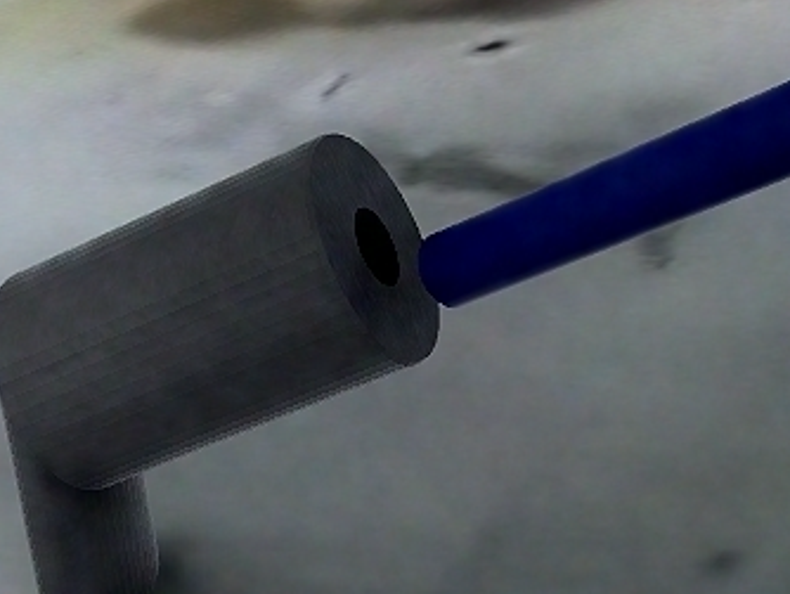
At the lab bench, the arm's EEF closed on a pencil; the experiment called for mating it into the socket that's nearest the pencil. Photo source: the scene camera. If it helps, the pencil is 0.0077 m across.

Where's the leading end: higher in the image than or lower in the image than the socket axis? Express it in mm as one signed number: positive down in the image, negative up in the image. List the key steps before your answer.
Leading end at (431, 276), socket at (377, 246)
Gap along the axis ≈ 5.0 mm
Pushed straight in, it lands at (388, 294)
Its miss has a component of 48.5 px down in the image
Scale that way ≈ 10.07 px/mm
Offset = 48.5 / 10.07 = 4.8 mm
Answer: +4.8

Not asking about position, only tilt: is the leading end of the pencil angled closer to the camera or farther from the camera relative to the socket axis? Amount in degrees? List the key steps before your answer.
If it were straight, the pencil would be seen about 68° from end-on
It's seen about 49° from end-on
Its back end leans 68 - 49 = 19° closer to the camera, so its leading end points farther from the camera
Answer: 19 deg farther

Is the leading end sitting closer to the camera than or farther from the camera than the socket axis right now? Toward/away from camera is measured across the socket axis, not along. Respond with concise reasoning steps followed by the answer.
Leading end at (431, 276), socket at (377, 246)
Gap along the axis ≈ 5.0 mm
Pushed straight in, it lands at (388, 294)
Its miss has a component of 7.6 px closer to the camera
Scale that way ≈ 3.94 px/mm
Offset = 7.6 / 3.94 = 1.9 mm
Answer: Closer

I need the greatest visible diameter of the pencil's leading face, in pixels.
70

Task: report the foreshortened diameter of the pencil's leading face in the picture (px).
45

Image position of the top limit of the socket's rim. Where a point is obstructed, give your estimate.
(360, 207)

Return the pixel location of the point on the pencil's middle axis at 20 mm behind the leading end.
(584, 213)

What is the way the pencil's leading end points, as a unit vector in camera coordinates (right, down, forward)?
[-0.67, 0.32, 0.67]

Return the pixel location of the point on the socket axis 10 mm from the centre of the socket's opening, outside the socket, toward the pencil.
(463, 210)

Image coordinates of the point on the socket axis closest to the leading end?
(419, 228)
